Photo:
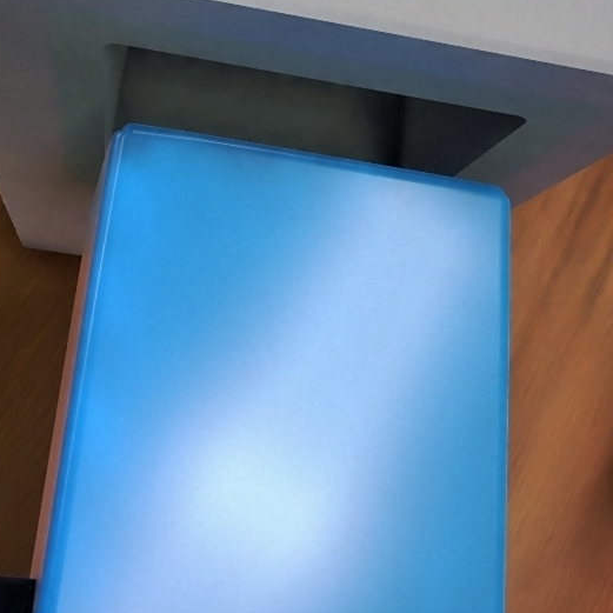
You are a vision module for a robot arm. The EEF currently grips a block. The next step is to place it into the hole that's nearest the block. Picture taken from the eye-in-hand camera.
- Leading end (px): [271, 196]
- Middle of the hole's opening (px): [281, 150]
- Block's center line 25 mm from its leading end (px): [238, 521]
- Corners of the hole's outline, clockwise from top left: [103, 41], [532, 117], [395, 220], [104, 173]
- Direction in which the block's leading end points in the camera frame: [0.10, -0.96, 0.28]

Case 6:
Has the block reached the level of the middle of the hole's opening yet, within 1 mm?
No
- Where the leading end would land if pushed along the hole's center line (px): [276, 151]

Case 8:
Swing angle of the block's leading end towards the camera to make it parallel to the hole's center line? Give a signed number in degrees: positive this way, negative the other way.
-3

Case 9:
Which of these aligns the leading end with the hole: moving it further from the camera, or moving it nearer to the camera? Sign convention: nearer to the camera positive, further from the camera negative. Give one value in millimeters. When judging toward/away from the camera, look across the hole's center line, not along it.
0.5

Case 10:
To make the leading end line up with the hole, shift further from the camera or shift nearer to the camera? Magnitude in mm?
Nearer, 0.5 mm

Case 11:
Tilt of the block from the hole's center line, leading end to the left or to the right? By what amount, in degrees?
Left, 1 degree

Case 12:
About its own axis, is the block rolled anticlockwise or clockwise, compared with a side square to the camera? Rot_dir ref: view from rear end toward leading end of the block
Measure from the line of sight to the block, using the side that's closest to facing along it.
Clockwise

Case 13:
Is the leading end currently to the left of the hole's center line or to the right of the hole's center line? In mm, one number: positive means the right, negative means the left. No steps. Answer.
-0.4

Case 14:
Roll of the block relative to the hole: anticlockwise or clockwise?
Clockwise
